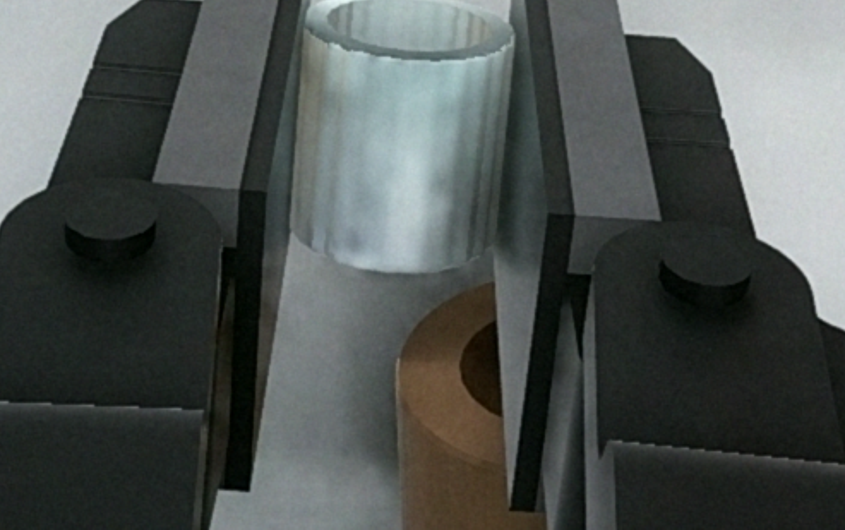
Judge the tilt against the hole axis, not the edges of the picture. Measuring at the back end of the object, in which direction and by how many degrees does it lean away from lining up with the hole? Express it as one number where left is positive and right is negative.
-6.5°
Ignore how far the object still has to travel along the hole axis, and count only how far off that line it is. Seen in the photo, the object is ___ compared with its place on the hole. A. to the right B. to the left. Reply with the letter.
B
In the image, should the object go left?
No
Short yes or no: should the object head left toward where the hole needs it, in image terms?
No
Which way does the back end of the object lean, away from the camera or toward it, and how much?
Away from the camera, 9.4 degrees.
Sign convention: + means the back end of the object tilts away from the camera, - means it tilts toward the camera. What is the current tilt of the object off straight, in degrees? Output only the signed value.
+9.4
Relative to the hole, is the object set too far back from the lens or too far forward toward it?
Too far forward toward the lens, 5 mm.
